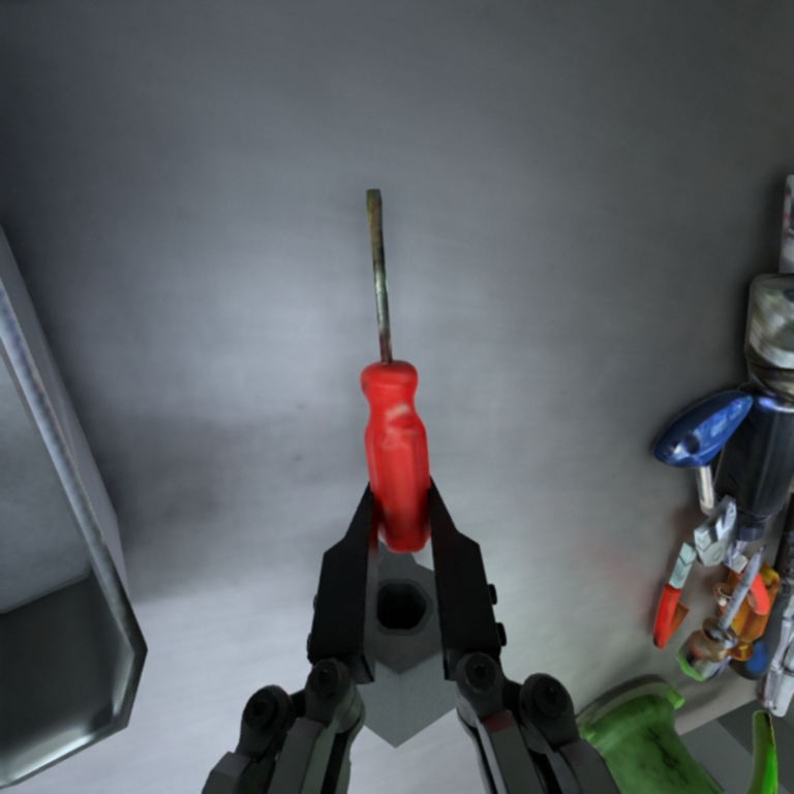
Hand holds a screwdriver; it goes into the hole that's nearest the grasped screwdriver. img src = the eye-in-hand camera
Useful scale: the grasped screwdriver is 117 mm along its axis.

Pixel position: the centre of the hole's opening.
[399, 604]
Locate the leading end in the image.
[406, 540]
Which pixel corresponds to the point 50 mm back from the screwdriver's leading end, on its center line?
[393, 416]
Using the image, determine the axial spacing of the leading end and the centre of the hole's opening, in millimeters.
31 mm
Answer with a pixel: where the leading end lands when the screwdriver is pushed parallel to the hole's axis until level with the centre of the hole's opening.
[403, 603]
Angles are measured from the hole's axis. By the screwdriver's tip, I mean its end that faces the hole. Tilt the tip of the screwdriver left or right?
Left
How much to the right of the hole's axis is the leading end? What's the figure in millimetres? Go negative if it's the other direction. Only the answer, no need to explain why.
2
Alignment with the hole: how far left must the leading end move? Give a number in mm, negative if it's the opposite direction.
2
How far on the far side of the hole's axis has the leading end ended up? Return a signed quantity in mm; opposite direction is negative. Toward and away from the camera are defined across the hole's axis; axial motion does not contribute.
1
